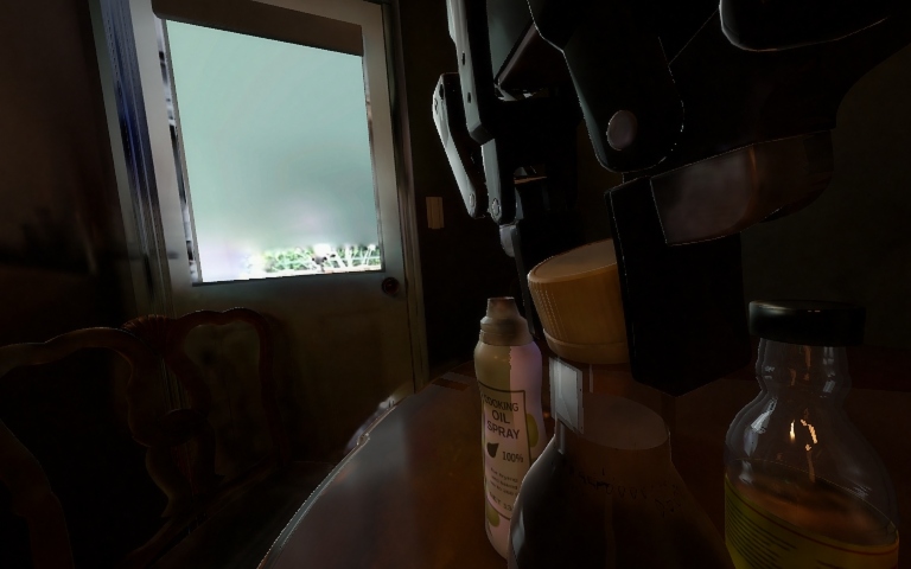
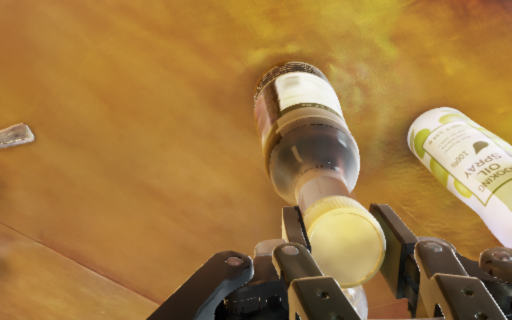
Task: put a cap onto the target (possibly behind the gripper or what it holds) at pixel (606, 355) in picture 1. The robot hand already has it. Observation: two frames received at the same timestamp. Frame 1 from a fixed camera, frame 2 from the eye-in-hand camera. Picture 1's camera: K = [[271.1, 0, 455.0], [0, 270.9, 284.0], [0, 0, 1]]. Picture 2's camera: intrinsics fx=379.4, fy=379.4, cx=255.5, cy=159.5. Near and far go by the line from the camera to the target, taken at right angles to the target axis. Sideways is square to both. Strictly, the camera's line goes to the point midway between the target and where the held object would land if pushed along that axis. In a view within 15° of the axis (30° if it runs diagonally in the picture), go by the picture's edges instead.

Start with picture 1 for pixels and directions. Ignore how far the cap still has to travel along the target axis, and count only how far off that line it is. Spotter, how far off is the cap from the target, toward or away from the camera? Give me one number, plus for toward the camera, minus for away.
-2.4 mm
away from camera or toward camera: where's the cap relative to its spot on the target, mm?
away from camera, 2.4 mm
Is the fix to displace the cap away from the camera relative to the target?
No
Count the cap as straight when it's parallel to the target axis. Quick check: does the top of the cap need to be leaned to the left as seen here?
No.
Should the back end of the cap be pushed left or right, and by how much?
Right, 12.2°
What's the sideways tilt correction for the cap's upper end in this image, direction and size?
Right, 12.2°
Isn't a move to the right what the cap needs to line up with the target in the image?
No
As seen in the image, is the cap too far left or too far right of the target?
Too far right
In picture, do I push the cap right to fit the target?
No
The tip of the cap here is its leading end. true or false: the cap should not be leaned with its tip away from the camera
true
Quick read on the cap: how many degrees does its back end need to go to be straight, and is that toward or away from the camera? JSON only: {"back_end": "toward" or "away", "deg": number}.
{"back_end": "away", "deg": 13.8}
